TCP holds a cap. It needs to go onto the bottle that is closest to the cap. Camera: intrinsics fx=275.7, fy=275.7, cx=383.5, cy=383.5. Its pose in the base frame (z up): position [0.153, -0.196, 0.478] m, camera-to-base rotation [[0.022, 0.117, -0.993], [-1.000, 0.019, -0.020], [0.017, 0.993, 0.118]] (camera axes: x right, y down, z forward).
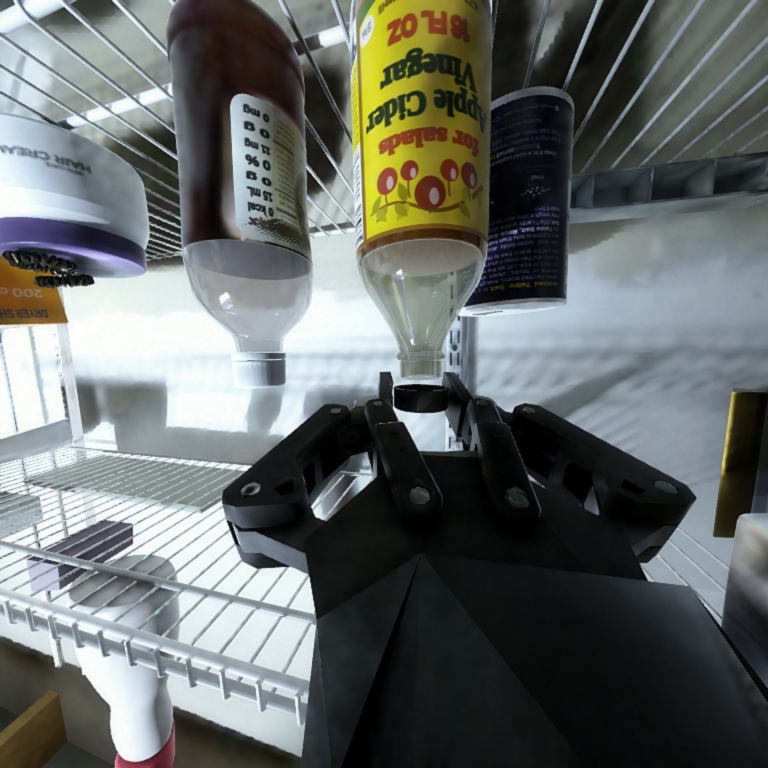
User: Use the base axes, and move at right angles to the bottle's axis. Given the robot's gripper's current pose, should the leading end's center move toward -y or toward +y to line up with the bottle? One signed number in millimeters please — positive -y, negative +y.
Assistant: 1
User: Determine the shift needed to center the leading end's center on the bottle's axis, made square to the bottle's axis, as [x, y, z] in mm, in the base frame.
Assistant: [-9.1, -1.2, 0.0]
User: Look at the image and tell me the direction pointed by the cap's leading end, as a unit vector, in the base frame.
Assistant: [0.00, -0.02, -1.00]
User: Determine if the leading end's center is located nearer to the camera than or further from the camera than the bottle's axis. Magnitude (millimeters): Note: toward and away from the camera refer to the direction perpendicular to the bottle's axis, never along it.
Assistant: Unclear from this view: probably between 20 mm nearer and 4 mm further. A closer look or another angle would help.
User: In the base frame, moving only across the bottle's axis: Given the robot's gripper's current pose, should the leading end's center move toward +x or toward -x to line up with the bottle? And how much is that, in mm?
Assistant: Hard to tell from this view: somewhere between 11 mm -x and 3 mm +x. I'd look again from closer, or from another side.
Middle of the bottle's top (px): (420, 378)
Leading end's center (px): (420, 387)
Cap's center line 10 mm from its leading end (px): (420, 405)
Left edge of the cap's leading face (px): (393, 386)
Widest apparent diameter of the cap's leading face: 55 px
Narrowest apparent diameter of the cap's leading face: 7 px
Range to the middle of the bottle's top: 16.2 cm
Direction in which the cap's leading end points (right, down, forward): [0.00, -0.99, -0.12]
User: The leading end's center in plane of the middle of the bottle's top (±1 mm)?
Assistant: No
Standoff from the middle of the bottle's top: 4 mm
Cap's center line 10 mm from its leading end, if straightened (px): (420, 405)
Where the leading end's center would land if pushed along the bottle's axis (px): (420, 379)
